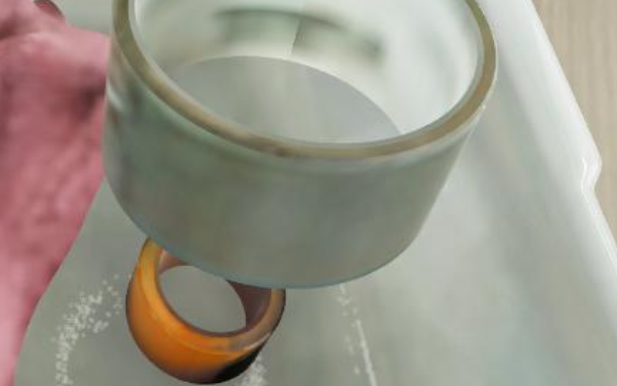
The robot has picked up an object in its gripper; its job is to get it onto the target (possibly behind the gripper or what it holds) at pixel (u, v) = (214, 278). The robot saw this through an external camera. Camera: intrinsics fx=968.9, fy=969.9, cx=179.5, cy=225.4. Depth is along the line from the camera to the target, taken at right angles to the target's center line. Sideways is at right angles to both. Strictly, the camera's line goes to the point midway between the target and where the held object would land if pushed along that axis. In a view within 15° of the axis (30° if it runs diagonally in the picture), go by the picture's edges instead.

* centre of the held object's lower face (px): [269, 155]
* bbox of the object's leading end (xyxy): [101, 44, 433, 291]
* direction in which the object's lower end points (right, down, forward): [-0.11, 0.61, 0.79]
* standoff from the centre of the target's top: 46.3 mm
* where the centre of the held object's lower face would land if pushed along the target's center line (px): [225, 245]
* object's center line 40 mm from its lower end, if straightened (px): [319, 51]
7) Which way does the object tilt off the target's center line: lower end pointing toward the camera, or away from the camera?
toward
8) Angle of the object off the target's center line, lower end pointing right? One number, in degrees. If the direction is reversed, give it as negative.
7
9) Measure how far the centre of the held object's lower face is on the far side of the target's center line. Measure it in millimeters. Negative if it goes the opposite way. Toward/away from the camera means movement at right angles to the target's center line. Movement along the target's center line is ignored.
12.1
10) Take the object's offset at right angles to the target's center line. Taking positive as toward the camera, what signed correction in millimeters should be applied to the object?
+12.1 mm
